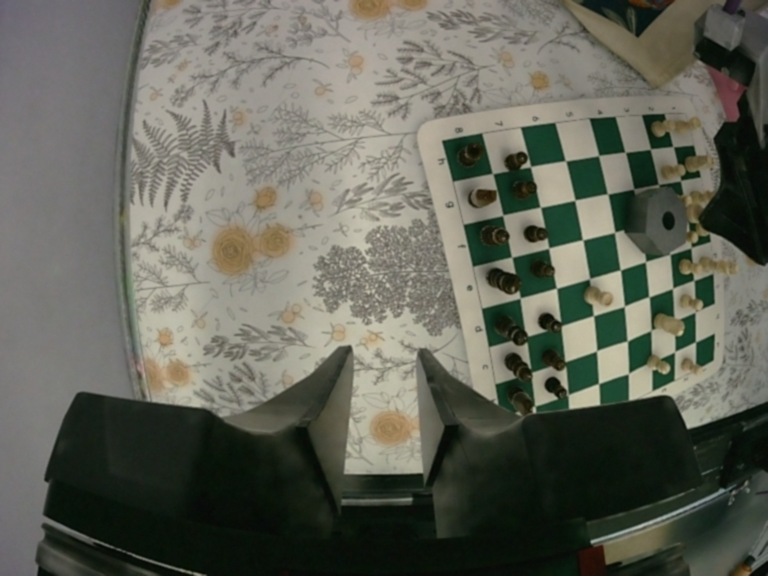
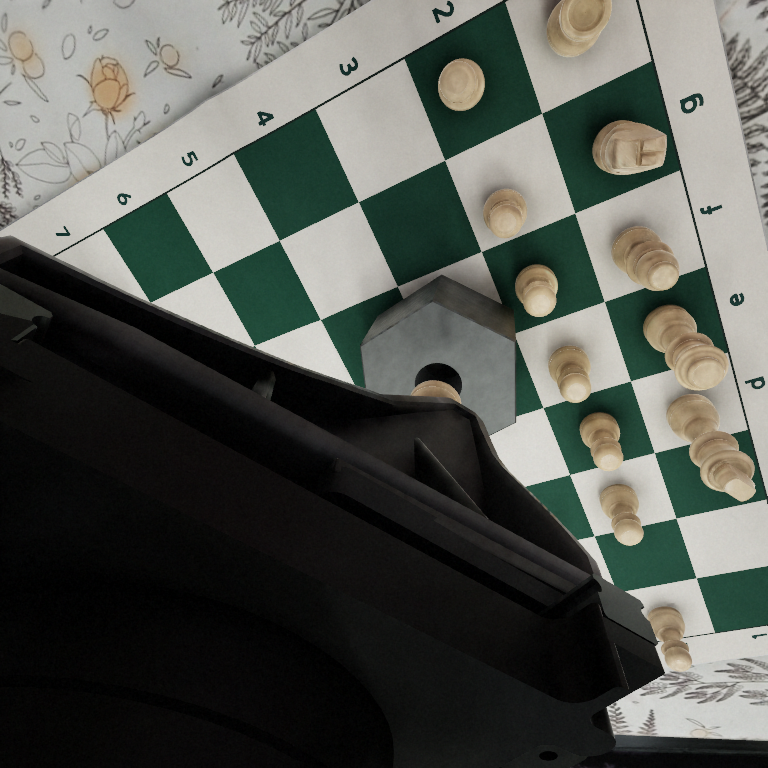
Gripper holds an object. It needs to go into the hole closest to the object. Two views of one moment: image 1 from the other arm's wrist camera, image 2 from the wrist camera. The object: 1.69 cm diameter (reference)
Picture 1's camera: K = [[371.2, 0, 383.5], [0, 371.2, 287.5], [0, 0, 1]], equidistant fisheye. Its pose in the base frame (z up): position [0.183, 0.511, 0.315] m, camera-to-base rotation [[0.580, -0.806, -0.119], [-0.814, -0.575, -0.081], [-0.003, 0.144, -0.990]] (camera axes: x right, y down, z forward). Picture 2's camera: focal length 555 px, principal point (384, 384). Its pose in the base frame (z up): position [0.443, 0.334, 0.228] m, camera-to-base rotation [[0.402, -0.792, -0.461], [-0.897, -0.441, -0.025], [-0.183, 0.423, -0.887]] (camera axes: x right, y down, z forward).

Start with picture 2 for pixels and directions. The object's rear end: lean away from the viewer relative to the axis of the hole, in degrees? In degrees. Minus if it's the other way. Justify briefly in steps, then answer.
If it were straight, the object would be seen about 28° from end-on
It's seen about 29° from end-on
Its rear end leans 29 - 28 = 1° away from the viewer, so its leading end points toward the viewer
=> 1

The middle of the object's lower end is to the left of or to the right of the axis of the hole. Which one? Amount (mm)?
0.3 mm right

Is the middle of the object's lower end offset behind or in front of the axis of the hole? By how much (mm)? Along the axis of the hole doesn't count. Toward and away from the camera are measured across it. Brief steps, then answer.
Picture 2: leading end at (435, 403), hole at (438, 384)
Picture 1: leading end at (692, 213), hole at (668, 220)
Let g be the gap along the axis, d the offset away from picture 2's camera, and s the offset to the right in picture 2
s ≈ 0.3 mm
In picture 2 it looks 6.1 mm out along the axis: 0.44 g + 0.9 d = 6.1
In picture 1 it looks 23.1 mm out along the axis: 0.69 g - 0.31 d + 0.65 s = 23.1
Solving: g = 29.7 mm, d = -7.7 mm
=> 7.7 mm in front
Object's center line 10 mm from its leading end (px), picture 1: (699, 213)
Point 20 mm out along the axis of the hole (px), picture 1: (682, 220)
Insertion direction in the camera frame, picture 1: [0.00, -0.14, 0.99]
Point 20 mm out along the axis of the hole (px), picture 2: (432, 409)
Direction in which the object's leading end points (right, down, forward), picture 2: [0.19, -0.44, 0.88]
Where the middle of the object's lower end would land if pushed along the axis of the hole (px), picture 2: (443, 366)
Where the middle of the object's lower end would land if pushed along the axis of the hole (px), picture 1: (670, 213)

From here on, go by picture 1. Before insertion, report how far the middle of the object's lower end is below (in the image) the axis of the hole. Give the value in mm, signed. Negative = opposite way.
-6.7
